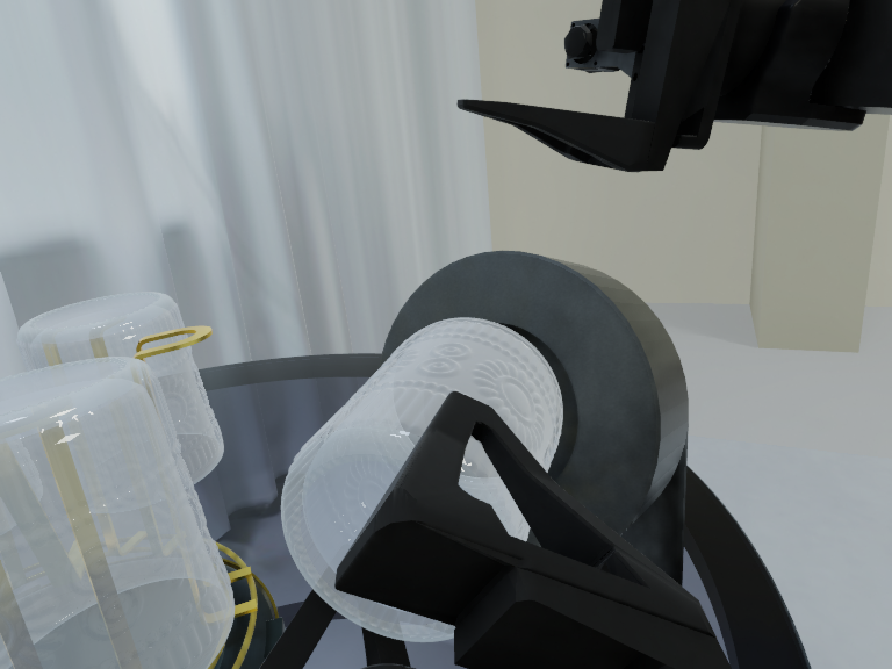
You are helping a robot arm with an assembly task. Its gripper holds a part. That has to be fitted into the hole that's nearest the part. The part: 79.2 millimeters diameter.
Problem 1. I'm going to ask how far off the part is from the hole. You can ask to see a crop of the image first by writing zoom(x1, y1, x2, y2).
zoom(300, 220, 660, 580)
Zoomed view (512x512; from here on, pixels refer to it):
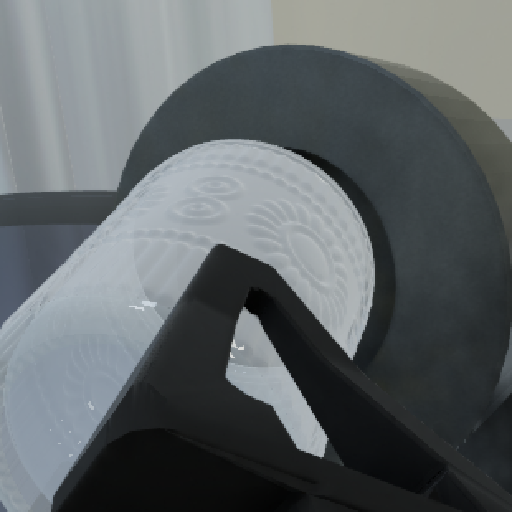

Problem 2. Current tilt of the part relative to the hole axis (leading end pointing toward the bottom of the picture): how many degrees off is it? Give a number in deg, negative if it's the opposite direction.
-20.6

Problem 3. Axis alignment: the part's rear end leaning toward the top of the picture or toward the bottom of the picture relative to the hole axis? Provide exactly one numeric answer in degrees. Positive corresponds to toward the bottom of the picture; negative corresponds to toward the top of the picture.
20.6

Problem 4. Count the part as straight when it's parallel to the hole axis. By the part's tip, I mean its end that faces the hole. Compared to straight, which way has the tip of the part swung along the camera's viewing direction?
Away from the camera

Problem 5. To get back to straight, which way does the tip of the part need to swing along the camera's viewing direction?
Toward the camera

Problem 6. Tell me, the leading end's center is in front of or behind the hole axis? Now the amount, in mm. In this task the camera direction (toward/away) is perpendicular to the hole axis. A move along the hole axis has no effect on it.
In front, 2.4 mm

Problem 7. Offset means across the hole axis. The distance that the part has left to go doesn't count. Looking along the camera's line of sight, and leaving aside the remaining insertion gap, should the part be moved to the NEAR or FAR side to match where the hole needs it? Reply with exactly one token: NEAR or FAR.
FAR

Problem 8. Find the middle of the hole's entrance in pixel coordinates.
(275, 272)

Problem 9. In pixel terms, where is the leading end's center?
(244, 260)

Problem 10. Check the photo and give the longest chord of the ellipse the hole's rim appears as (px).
256 px

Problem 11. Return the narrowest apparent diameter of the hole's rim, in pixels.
215 px

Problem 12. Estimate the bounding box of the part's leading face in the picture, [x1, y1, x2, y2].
[127, 138, 374, 372]

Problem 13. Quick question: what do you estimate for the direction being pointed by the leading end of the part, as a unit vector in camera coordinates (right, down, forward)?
[0.29, -0.30, 0.91]

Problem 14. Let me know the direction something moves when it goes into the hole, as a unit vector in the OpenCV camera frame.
[0.58, -0.02, 0.81]

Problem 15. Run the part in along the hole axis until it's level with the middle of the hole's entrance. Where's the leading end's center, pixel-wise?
(277, 253)
